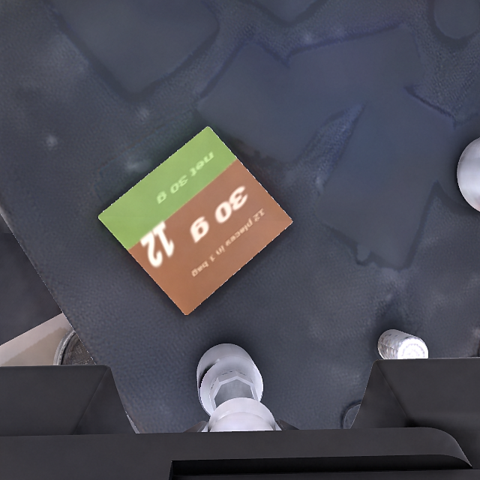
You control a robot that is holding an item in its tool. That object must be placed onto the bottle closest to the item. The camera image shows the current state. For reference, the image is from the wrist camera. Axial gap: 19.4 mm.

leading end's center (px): (241, 427)
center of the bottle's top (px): (235, 400)
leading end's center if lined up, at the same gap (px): (241, 419)
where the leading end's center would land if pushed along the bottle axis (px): (235, 407)
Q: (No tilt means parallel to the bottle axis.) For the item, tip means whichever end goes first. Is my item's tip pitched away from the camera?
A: No.
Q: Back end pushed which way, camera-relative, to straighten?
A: Toward the camera.
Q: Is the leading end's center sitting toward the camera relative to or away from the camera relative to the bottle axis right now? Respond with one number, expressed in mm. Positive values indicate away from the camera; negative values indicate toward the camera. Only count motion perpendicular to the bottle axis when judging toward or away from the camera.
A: 2.9
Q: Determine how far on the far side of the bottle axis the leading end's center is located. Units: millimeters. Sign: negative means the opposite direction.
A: 2.9
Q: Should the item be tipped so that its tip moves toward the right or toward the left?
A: Its tip should move toward the left.
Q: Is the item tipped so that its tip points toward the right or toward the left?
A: Its tip points toward the right.
